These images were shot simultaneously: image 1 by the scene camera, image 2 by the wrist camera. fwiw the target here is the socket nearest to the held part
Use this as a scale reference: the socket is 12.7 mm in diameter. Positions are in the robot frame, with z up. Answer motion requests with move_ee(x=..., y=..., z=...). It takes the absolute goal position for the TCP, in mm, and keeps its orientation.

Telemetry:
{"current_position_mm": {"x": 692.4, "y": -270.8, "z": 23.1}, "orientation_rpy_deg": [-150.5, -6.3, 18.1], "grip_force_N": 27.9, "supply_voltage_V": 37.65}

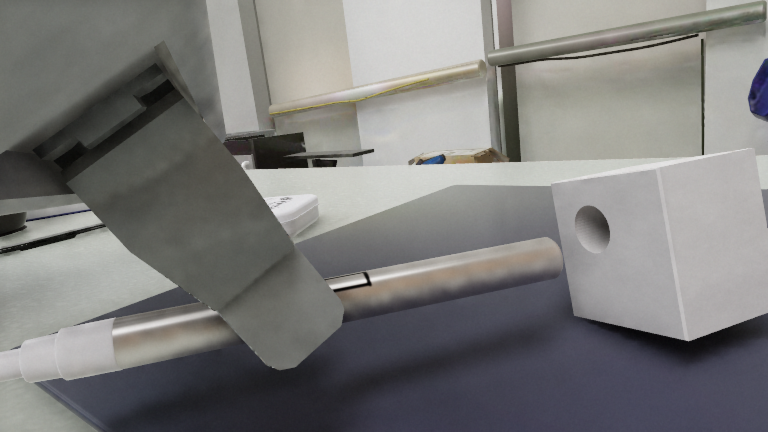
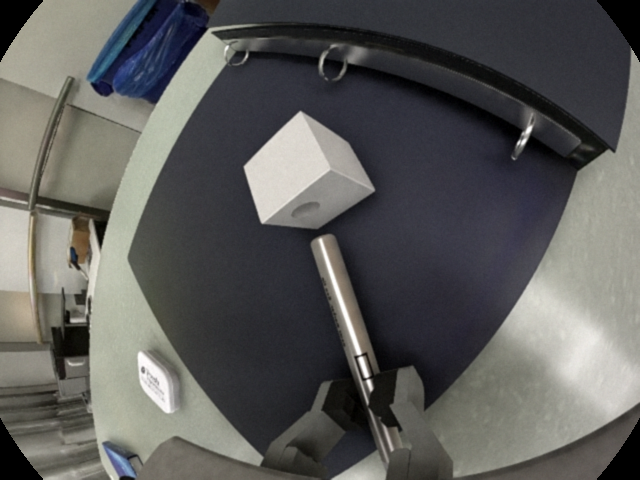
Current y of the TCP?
-270.8 mm
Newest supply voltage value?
37.65 V
